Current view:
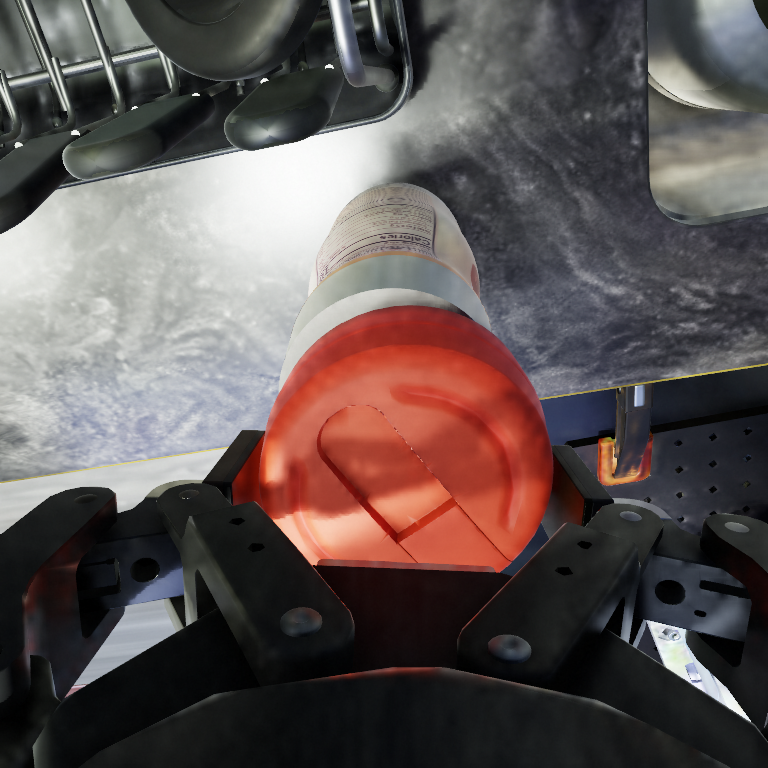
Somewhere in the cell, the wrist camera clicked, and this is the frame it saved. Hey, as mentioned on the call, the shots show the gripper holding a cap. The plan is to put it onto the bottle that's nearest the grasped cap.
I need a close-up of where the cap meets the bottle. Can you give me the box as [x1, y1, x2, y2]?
[150, 110, 620, 580]
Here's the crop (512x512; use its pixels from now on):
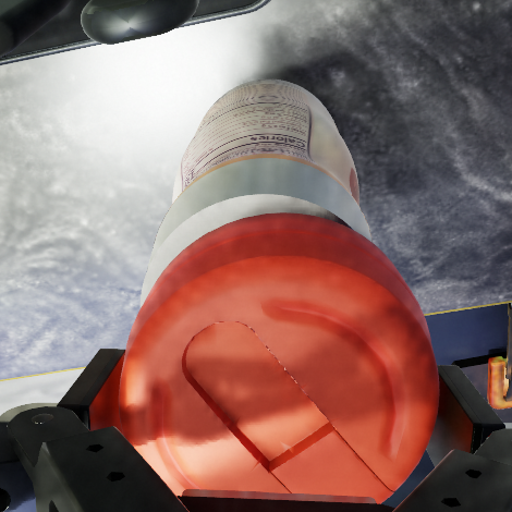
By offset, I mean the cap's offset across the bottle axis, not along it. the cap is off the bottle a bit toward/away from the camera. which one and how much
away, 5.8 mm
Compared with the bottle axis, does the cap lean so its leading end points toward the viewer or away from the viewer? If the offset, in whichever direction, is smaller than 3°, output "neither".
away
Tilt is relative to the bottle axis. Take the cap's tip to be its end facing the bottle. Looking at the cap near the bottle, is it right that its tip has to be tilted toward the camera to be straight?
Yes
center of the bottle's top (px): (262,314)
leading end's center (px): (275,350)
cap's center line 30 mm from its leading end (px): (276,413)
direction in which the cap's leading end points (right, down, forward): [0.03, -0.39, 0.92]
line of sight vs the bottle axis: 28°
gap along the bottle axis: 0.0087 m
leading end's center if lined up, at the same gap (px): (261,330)
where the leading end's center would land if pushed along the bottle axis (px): (276,333)
